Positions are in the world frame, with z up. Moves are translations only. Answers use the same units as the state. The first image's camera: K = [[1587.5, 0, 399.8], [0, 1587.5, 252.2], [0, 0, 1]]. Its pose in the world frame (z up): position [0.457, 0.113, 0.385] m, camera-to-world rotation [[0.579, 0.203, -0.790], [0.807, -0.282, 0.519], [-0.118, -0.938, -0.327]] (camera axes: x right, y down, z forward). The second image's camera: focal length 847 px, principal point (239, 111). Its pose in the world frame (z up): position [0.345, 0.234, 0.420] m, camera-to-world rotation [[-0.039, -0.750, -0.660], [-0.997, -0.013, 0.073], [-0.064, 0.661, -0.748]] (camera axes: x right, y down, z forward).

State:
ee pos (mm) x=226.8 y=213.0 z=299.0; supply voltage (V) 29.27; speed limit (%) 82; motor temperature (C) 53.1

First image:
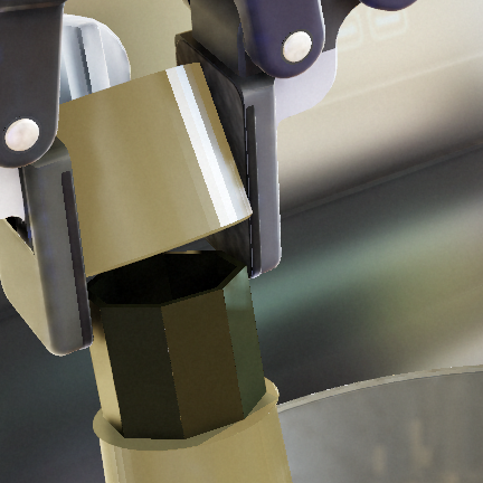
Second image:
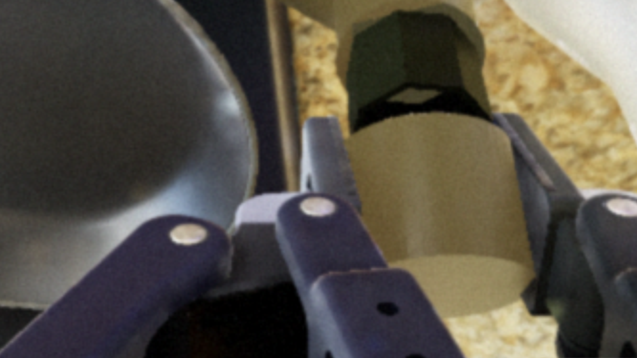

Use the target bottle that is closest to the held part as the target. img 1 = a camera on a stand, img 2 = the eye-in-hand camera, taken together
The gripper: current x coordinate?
226.8 mm
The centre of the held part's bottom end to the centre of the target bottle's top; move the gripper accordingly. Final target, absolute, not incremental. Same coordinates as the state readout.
x=227.5 y=212.6 z=294.4
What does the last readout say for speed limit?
82%
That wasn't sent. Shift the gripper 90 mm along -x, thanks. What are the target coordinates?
x=136.8 y=213.0 z=299.0
